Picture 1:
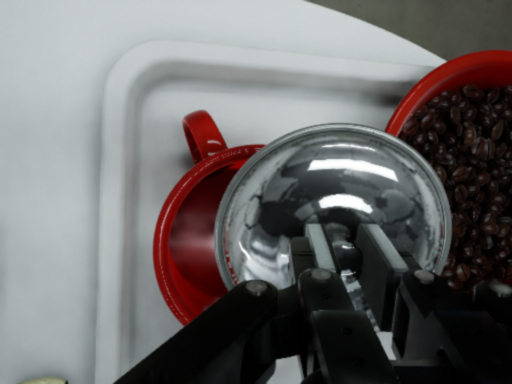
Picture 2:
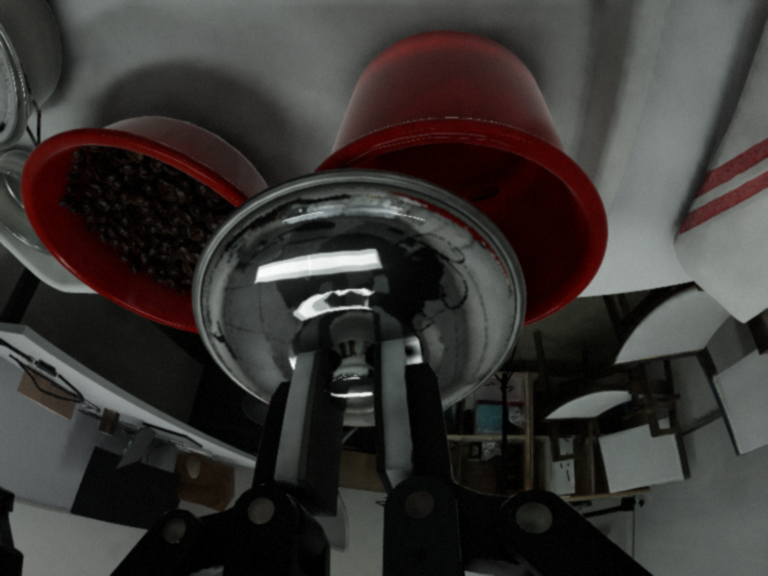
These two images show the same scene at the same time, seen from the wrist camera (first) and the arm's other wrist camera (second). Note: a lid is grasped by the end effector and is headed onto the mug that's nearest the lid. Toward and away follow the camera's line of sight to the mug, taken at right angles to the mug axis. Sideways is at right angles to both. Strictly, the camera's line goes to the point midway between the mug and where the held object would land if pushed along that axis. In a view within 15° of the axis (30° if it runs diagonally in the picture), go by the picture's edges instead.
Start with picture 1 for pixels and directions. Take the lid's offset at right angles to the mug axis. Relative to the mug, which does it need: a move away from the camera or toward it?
toward
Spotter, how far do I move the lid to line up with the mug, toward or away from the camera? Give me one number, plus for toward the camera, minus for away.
+21.8 mm
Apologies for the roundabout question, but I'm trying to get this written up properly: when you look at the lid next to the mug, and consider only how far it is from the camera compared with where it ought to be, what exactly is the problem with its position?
It's too far from the camera
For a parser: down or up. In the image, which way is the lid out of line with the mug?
up
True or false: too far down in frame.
False
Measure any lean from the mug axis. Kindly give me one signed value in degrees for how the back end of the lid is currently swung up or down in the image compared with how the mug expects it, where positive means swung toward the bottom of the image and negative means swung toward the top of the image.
+20°
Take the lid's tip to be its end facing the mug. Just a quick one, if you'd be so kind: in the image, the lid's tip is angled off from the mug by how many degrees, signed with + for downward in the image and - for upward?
-20°
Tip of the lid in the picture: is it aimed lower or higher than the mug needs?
higher
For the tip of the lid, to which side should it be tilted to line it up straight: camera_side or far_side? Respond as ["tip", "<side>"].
["tip", "camera_side"]
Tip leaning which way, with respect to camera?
Away from the camera.
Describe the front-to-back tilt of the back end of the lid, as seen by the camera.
Leaning toward the camera
